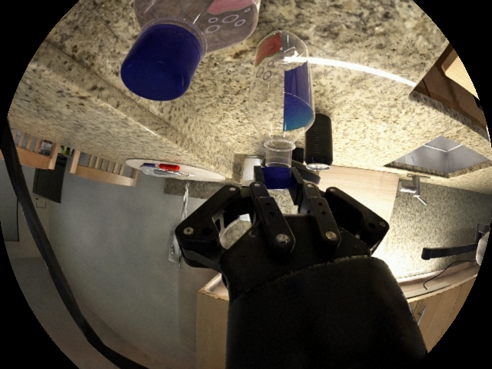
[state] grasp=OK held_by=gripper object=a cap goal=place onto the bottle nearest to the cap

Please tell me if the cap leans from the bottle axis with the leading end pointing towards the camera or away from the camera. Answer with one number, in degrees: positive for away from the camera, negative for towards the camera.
-7
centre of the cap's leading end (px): (275, 168)
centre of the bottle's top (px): (278, 165)
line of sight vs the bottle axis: 76 degrees
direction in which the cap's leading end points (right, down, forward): [0.03, -1.00, 0.00]
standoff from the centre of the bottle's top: 3.1 mm
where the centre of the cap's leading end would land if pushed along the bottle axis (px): (275, 165)
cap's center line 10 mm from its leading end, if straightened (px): (274, 178)
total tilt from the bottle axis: 8 degrees
